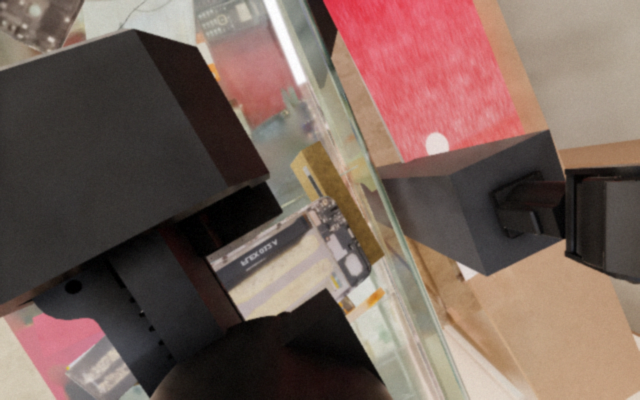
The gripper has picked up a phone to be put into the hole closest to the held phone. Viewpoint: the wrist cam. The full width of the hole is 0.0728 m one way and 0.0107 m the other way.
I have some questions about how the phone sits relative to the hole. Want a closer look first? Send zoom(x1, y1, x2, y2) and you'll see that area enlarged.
zoom(150, 50, 500, 400)
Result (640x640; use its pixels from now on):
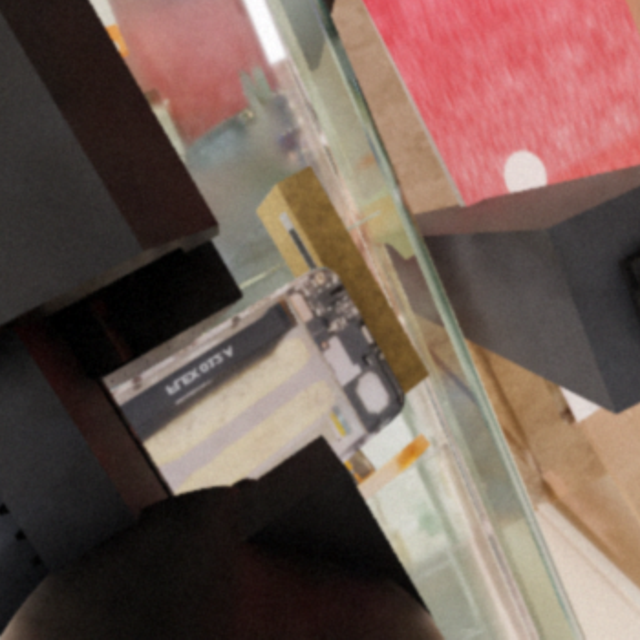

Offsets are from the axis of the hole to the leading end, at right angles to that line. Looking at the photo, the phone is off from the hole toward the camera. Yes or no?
Yes

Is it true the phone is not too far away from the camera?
Yes

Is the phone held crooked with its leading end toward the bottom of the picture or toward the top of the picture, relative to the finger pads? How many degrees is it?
Up, 1°

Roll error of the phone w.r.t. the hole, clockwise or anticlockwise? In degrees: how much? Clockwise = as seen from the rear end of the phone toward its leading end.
0°

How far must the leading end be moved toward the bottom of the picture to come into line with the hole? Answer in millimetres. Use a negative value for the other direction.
-26.0

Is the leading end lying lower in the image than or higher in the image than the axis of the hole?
Lower

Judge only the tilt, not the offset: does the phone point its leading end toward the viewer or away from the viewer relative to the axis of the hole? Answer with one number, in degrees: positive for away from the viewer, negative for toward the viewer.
5

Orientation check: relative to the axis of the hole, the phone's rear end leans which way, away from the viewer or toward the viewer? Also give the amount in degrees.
Toward, 5°

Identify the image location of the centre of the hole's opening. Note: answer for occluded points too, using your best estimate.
(327, 291)

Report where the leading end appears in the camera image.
(368, 333)

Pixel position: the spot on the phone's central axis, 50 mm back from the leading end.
(266, 408)

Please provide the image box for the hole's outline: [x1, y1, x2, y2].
[288, 227, 366, 352]

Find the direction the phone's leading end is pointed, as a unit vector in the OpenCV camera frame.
[0.79, -0.49, 0.37]

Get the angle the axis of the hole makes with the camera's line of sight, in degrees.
72°

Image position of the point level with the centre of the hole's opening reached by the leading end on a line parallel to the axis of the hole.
(382, 323)

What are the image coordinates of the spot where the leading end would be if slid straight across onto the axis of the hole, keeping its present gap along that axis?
(315, 299)

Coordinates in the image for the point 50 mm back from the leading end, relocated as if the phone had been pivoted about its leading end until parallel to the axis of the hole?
(264, 407)
